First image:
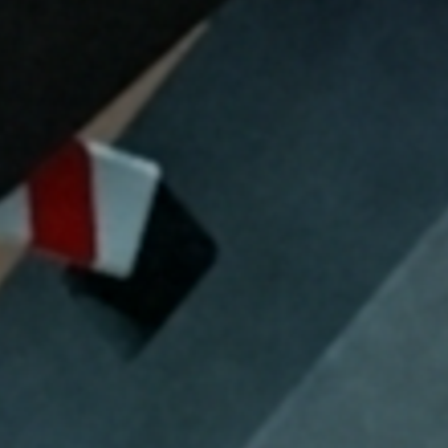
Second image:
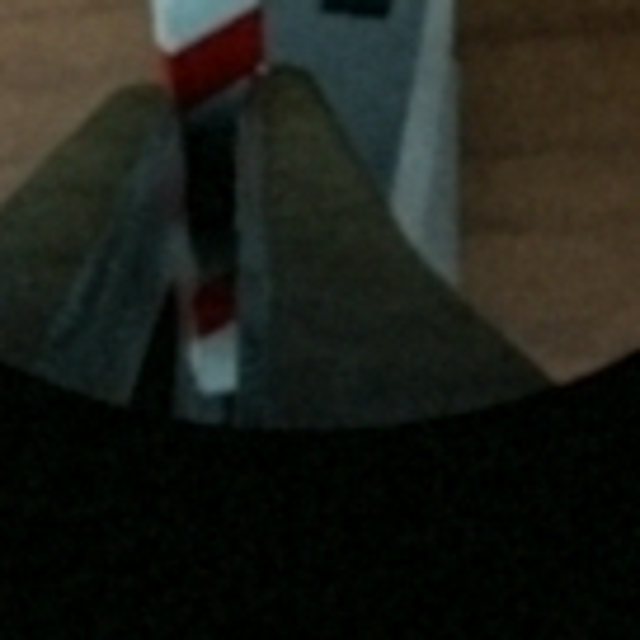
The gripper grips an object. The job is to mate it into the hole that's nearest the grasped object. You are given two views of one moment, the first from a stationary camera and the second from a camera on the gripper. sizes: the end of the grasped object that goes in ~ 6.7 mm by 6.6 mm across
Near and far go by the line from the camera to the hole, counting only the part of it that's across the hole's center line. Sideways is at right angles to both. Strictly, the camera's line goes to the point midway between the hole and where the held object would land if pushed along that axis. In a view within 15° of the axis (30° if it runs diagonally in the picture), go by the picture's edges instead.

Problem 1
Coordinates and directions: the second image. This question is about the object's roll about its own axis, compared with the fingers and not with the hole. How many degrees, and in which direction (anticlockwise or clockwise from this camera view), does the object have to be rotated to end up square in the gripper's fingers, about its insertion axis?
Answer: 14°, clockwise
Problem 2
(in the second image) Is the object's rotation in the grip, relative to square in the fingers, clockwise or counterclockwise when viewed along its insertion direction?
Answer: Counterclockwise
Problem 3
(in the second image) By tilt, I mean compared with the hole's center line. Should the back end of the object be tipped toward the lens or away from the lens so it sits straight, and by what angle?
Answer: Toward the lens, 7°
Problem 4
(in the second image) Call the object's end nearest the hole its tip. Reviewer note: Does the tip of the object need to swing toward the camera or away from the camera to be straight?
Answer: The tip needs to swing 7° away from the camera.
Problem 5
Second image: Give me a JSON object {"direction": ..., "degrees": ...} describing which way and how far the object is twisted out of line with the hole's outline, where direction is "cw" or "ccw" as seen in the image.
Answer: {"direction": "ccw", "degrees": 25}
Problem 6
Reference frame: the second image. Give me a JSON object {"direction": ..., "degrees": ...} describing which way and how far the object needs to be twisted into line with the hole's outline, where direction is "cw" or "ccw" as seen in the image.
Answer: {"direction": "cw", "degrees": 25}
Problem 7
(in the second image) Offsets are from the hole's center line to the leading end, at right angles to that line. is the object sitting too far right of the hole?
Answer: no
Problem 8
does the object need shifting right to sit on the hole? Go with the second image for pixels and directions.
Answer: yes
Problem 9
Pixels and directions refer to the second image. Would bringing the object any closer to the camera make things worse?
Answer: Yes
